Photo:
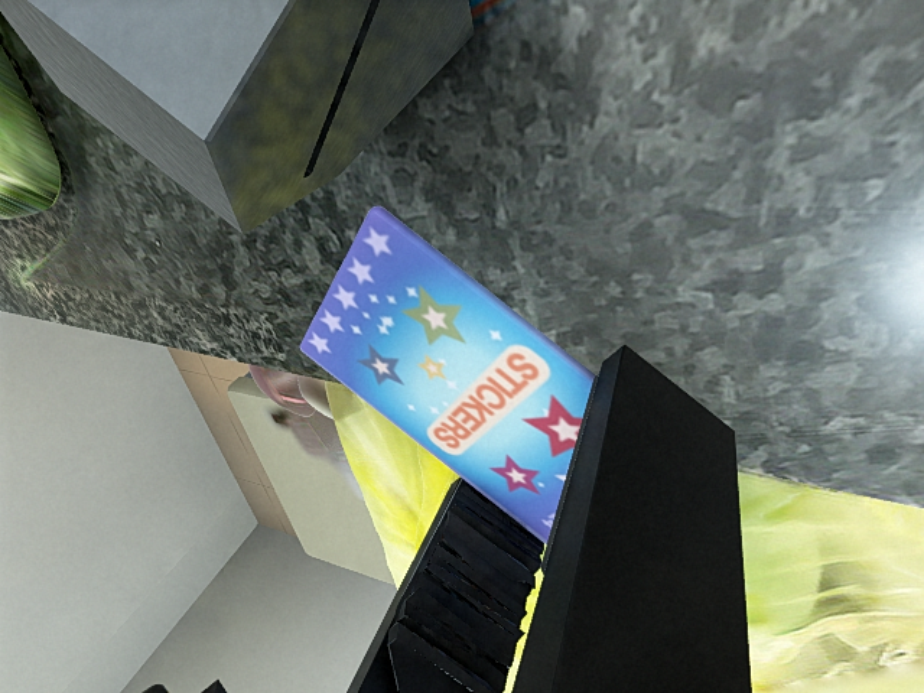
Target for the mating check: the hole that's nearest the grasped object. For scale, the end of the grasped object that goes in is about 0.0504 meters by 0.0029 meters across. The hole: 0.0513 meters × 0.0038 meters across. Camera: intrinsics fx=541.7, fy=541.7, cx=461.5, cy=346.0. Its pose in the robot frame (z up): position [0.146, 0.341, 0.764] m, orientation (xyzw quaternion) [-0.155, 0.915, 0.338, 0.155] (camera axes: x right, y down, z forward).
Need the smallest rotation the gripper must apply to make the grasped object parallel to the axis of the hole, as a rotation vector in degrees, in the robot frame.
[0, 0, 0]
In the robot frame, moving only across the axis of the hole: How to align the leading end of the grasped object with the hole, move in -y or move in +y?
-y
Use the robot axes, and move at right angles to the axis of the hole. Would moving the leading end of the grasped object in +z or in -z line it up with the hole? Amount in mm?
-z, 22 mm
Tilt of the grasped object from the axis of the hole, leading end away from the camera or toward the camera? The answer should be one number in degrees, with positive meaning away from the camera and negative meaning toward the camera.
0.3
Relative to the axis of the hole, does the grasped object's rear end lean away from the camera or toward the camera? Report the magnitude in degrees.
Toward, 0.3 deg
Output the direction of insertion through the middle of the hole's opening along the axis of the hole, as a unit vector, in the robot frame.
[0.93, -0.36, 0.00]
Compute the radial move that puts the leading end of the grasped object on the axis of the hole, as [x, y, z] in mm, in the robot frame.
[-9.6, -25.2, -22.3]
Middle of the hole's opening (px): [341, 88]
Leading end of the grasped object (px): [331, 283]
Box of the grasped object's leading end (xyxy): [296, 204, 374, 345]
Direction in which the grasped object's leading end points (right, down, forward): [-0.78, -0.62, -0.06]
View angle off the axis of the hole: 69.3 deg
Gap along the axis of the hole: 24 mm
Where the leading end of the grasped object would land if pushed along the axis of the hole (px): [245, 216]
